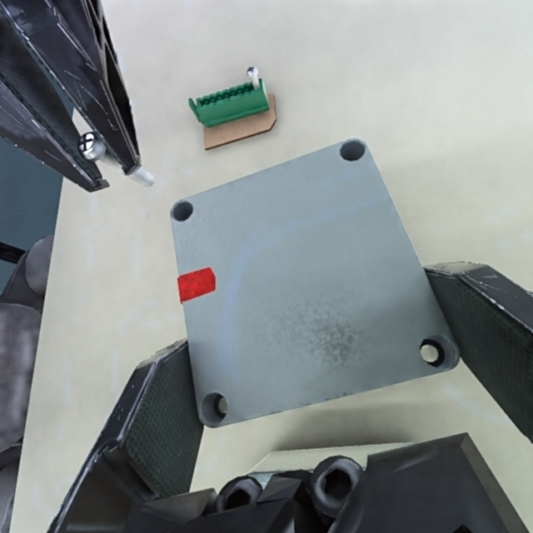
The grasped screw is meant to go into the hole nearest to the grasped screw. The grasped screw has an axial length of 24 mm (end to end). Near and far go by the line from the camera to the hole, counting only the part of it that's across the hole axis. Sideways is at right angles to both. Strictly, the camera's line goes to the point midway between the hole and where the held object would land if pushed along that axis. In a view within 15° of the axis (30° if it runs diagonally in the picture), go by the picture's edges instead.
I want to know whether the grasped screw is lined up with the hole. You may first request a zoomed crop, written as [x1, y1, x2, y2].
[50, 90, 220, 260]
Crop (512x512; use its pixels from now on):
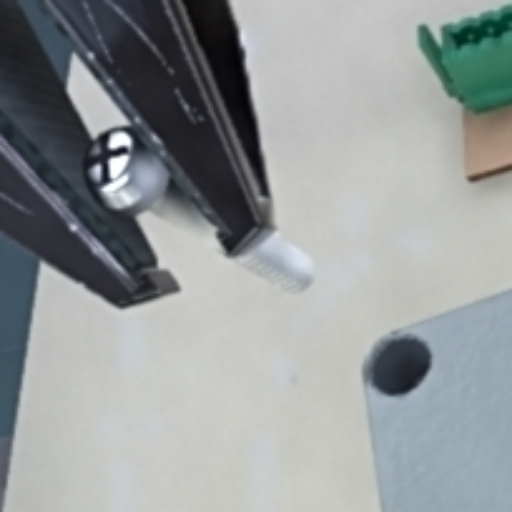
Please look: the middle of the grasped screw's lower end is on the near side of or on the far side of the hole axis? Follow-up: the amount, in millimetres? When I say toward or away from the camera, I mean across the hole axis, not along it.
near side, 1 mm
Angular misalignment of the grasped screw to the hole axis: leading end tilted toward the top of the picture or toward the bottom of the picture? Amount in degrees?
up, 8°
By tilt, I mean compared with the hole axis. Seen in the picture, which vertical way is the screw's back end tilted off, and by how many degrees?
Down, 8°
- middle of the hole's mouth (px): x=399, y=364
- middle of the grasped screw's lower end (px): x=301, y=276
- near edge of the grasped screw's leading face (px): x=314, y=287
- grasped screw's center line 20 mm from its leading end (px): x=145, y=181
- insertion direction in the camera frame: [0.25, 0.29, 0.92]
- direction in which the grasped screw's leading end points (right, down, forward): [0.29, 0.13, 0.95]
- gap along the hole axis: 21 mm
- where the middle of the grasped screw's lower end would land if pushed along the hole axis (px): x=401, y=367
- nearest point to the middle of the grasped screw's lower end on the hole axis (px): x=299, y=273
